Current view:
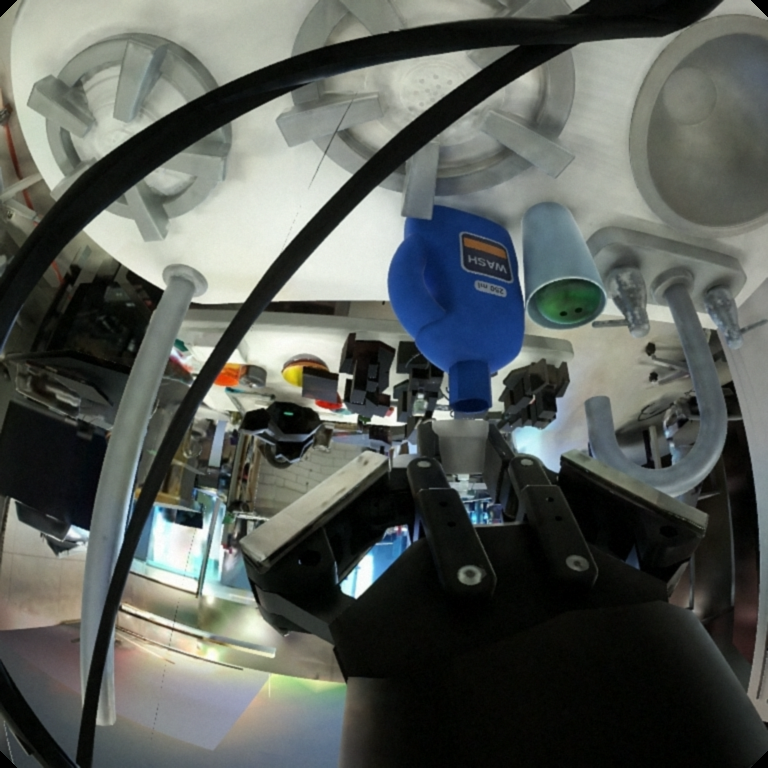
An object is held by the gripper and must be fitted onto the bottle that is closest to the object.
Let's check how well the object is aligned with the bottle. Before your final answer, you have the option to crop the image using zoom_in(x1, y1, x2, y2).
zoom_in(380, 380, 490, 490)
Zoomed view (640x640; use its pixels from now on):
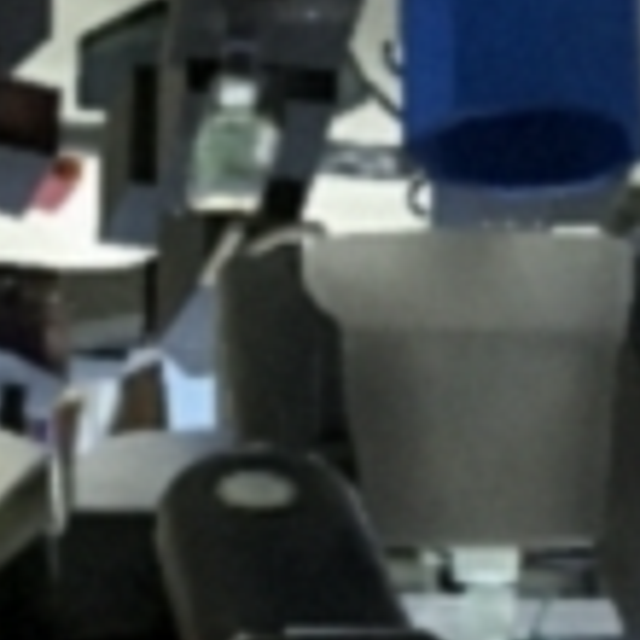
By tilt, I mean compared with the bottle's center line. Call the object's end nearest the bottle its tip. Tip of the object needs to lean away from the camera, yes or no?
Yes
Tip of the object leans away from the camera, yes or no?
No
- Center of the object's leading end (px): (467, 245)
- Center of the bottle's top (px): (529, 151)
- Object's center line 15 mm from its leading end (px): (465, 440)
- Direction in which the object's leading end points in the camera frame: [0.03, -0.98, 0.20]
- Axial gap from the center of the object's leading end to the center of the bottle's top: 8 mm
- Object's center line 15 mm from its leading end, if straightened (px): (466, 434)
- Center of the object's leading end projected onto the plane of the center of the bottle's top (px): (466, 149)
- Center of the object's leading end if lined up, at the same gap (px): (531, 246)
